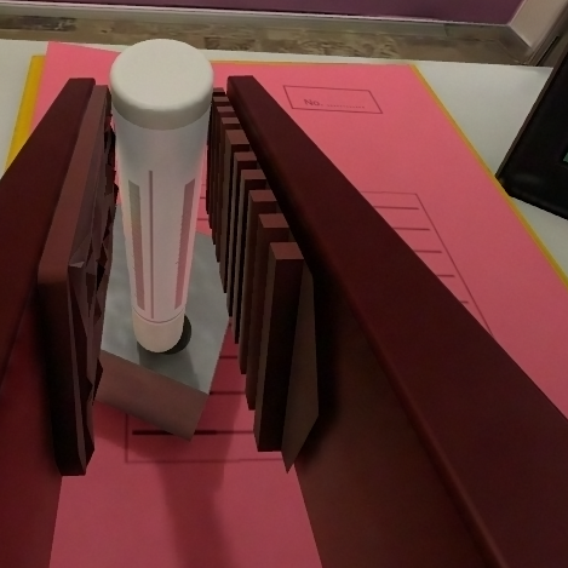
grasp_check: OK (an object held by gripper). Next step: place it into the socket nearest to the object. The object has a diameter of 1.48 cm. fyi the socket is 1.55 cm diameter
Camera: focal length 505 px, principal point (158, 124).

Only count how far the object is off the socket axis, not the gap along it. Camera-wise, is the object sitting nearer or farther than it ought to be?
nearer
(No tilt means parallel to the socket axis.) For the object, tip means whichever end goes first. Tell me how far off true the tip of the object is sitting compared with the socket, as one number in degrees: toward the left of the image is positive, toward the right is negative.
-3°
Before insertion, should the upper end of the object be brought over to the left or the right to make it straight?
right
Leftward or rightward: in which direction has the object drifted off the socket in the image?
Leftward
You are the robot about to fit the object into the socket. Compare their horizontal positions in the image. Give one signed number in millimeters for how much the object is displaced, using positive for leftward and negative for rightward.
+2.6 mm
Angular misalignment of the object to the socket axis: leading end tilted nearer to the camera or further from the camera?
Further
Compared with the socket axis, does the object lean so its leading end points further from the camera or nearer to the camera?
Further
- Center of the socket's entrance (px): (166, 329)
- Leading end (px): (158, 327)
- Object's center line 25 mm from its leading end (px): (158, 295)
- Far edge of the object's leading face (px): (162, 303)
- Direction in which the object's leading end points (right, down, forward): [-0.01, 0.64, 0.77]
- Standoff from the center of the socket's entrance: 4.5 mm
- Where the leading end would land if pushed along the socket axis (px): (156, 334)
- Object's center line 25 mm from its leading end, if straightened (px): (165, 283)
